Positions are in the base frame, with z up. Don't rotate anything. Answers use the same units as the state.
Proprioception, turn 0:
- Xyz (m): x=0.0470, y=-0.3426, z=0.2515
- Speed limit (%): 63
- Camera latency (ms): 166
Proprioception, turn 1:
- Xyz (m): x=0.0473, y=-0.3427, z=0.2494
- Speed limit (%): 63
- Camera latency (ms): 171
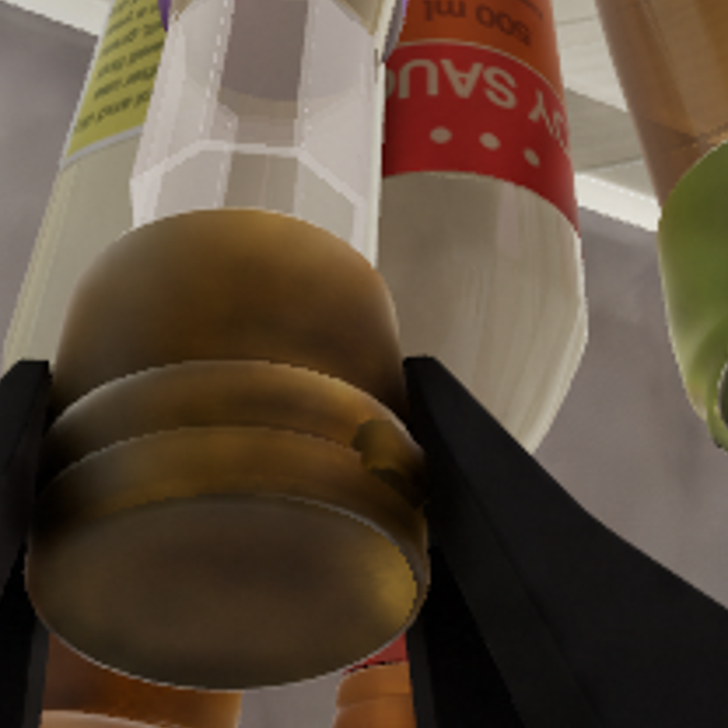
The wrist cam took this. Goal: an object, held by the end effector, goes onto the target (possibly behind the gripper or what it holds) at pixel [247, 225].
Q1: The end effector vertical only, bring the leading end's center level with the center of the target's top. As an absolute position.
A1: x=0.0473, y=-0.3427, z=0.2321
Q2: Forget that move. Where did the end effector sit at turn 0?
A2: x=0.0470, y=-0.3426, z=0.2515
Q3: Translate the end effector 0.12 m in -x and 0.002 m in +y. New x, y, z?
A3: x=-0.0727, y=-0.3407, z=0.2494
